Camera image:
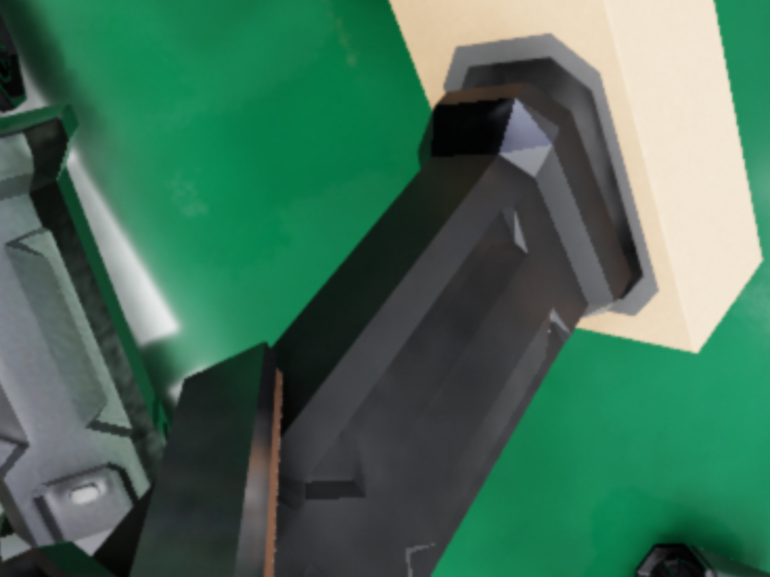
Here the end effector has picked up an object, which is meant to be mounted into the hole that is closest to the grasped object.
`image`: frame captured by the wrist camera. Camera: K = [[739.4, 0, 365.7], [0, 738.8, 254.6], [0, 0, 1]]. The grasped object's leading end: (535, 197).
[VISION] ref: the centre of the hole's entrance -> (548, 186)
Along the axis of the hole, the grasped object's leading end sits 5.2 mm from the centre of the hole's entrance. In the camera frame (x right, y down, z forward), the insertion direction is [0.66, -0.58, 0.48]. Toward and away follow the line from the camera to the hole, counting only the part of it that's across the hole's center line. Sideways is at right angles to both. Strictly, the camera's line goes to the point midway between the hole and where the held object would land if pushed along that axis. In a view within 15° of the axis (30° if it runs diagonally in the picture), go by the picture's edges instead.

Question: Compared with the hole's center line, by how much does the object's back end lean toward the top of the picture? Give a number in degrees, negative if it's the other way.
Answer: -8
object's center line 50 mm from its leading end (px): (427, 353)
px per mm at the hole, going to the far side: 2.9
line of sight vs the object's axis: 49°
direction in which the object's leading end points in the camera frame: [0.55, -0.67, 0.49]
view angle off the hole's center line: 48°
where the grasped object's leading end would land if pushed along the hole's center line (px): (547, 185)
